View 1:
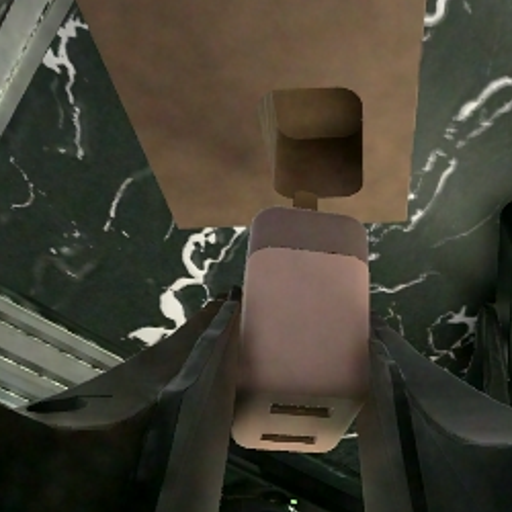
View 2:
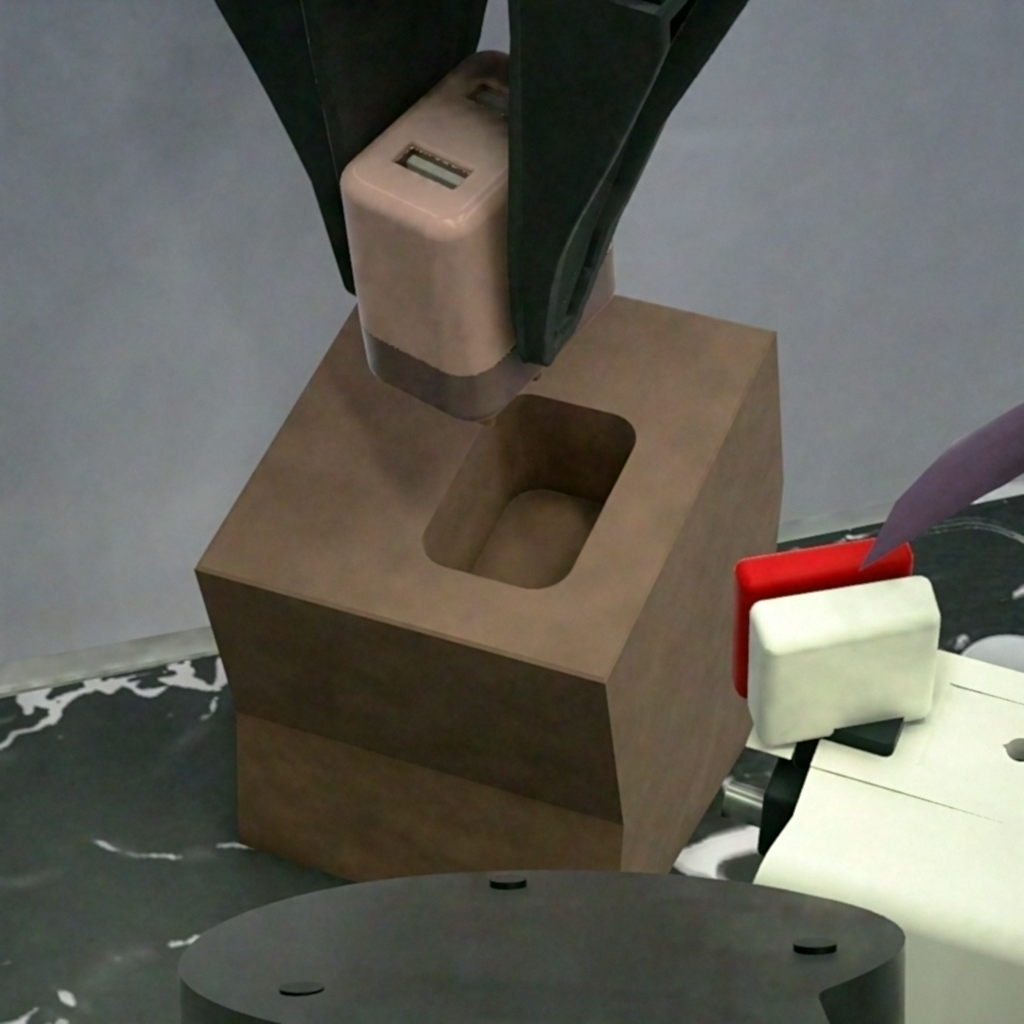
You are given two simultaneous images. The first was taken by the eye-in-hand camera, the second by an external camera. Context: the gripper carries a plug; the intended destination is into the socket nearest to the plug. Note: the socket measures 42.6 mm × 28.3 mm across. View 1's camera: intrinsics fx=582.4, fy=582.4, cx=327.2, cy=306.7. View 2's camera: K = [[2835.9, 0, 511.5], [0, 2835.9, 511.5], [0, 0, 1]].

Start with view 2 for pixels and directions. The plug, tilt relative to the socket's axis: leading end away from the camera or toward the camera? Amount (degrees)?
Toward, 1°
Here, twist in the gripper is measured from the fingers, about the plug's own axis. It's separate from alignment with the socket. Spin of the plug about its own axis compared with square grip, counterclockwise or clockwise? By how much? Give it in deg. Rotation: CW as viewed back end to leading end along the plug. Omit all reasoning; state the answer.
Clockwise, 9°
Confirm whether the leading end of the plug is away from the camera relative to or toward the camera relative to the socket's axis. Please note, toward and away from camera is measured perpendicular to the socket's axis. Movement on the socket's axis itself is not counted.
Away
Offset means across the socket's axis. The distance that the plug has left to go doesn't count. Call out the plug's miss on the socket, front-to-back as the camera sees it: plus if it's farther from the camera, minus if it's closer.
+1.8 mm
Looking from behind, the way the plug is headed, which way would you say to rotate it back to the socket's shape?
Counterclockwise.
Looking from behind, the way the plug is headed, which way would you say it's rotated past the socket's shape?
Clockwise.
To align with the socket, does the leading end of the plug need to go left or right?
Right
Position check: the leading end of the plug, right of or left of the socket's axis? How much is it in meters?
Left, 0.0022 m
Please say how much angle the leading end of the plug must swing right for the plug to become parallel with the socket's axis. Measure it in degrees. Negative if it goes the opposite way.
1
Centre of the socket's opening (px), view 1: (314, 149)
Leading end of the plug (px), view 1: (302, 208)
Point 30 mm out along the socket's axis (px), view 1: (311, 231)
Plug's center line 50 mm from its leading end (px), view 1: (296, 379)
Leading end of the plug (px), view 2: (503, 398)
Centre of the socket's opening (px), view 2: (530, 488)
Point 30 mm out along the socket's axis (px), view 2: (513, 374)
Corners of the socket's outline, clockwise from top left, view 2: (504, 386), (647, 421), (557, 597), (409, 557)
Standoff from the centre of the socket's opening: 0.0225 m
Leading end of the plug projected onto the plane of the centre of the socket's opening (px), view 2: (516, 483)
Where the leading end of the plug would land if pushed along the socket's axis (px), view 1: (304, 148)
